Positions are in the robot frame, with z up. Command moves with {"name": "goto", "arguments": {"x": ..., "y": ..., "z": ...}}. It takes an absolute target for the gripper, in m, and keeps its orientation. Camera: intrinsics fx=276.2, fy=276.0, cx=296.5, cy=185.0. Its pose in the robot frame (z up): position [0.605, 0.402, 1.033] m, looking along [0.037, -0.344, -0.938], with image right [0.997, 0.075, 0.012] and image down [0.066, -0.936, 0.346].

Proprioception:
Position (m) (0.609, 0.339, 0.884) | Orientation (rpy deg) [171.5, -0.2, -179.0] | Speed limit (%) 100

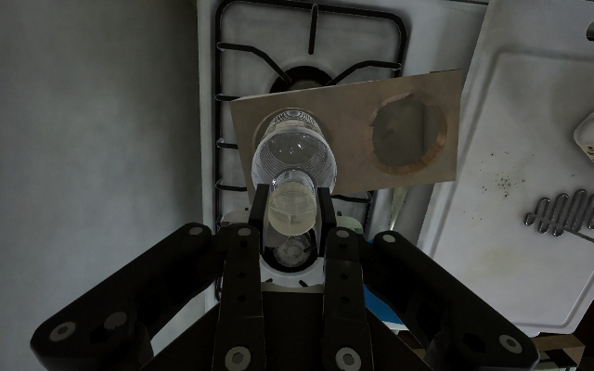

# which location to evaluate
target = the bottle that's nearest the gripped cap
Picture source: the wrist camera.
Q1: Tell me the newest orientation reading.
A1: [171.5, -0.2, -179.0]
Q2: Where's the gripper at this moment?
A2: (0.609, 0.339, 0.884)
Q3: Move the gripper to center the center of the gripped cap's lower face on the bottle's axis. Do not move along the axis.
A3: {"name": "goto", "arguments": {"x": 0.609, "y": 0.343, "z": 0.884}}
